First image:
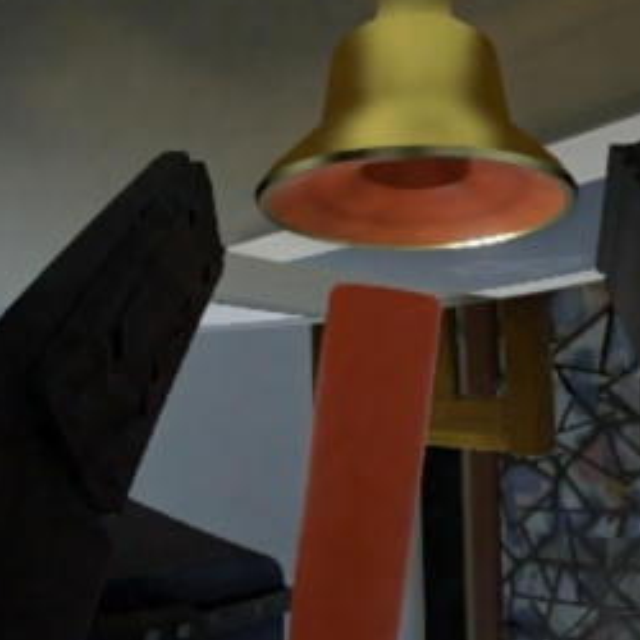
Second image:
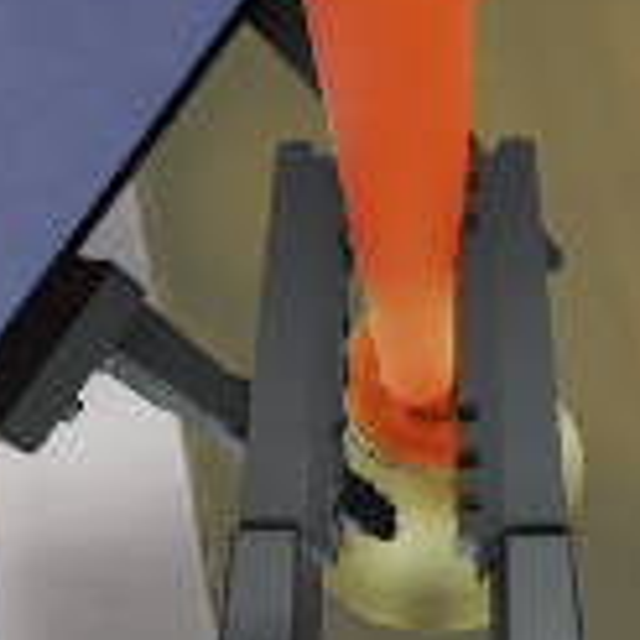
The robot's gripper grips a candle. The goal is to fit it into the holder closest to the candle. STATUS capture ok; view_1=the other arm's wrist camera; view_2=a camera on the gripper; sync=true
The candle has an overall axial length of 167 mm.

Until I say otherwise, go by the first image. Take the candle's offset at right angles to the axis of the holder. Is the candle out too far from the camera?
No
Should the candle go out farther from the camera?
Yes
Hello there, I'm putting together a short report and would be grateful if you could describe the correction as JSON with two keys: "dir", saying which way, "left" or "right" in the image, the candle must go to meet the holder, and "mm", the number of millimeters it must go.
{"dir": "right", "mm": 3.3}
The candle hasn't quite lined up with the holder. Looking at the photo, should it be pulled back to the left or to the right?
It should be pulled back to the right.
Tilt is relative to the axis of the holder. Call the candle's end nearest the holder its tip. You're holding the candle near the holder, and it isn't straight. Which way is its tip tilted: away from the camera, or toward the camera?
toward
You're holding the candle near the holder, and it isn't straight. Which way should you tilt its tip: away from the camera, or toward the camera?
away
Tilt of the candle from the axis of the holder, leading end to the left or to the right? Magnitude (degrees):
8° right
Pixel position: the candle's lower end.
(386, 291)
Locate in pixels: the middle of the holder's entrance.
(417, 214)
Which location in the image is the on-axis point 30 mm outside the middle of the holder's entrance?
(423, 494)
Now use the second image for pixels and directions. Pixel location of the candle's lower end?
(417, 371)
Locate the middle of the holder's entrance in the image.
(435, 377)
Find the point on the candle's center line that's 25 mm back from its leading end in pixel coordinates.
(415, 341)
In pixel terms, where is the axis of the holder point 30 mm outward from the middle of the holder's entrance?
(438, 311)
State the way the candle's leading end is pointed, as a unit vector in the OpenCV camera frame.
[0.07, 0.14, 0.99]
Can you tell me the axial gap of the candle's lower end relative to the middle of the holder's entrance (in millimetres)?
8.7
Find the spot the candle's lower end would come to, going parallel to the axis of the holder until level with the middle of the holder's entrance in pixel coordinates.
(417, 388)
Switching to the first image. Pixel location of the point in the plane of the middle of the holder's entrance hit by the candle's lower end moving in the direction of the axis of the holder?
(386, 210)
